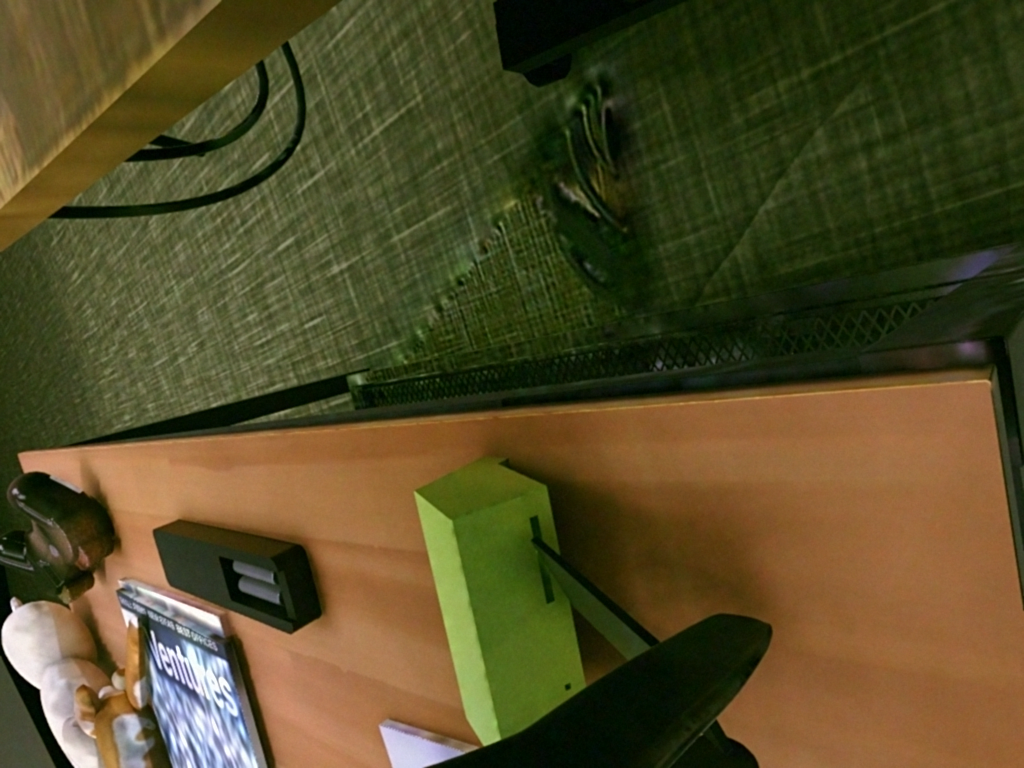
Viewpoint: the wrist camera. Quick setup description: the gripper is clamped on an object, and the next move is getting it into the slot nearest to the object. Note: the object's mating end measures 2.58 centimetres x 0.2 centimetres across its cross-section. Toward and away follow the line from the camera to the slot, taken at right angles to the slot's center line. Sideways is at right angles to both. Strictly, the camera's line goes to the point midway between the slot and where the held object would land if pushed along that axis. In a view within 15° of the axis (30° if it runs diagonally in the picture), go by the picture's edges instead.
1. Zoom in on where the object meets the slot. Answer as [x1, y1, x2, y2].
[480, 440, 740, 700]
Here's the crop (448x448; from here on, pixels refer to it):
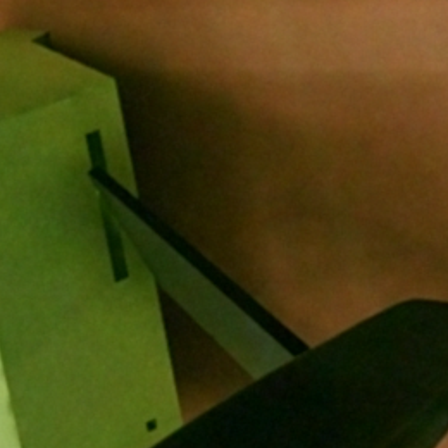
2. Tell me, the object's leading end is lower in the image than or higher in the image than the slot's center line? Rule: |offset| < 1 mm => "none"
none
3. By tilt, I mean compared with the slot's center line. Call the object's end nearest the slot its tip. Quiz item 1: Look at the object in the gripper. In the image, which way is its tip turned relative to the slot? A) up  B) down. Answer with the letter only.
A
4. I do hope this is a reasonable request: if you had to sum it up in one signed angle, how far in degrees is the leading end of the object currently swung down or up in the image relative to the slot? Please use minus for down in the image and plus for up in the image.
+4.3°
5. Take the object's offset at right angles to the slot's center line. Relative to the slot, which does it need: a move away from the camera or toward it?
toward
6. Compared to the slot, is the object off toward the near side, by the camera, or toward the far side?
Toward the far side, 3.3 mm.
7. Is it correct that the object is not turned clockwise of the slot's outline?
Yes
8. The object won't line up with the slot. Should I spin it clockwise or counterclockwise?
Spin it 20.8° clockwise.
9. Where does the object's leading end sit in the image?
[125, 223]
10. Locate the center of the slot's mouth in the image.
[107, 206]
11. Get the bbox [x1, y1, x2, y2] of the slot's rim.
[85, 129, 129, 283]
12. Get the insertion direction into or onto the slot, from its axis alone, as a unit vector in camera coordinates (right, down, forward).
[-0.41, -0.06, 0.91]
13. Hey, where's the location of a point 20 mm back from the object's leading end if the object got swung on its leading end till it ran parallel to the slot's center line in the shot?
[189, 267]
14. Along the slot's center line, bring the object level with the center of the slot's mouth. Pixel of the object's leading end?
[119, 218]
